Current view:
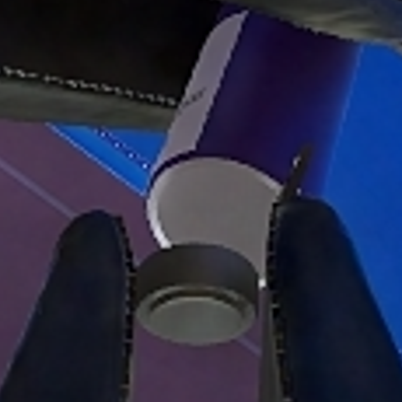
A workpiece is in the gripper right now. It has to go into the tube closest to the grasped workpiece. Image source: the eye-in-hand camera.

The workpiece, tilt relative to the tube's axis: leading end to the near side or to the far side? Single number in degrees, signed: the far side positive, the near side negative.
-10

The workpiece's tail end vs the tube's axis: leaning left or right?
Right

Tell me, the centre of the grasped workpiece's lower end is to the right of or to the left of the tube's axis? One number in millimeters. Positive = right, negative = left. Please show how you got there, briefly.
Leading end at [196, 273], tube at [227, 223]
Gap along the axis ≈ 4.8 mm
Pushed straight in, it lands at [214, 223]
Its miss has a component of 11.7 px left
Scale that way ≈ 13.76 px/mm
Offset = 11.7 / 13.76 = 0.9 mm
=> -0.9

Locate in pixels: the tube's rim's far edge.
[209, 272]

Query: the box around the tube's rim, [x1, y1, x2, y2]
[157, 165, 298, 279]

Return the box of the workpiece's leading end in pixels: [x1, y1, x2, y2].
[135, 240, 258, 305]
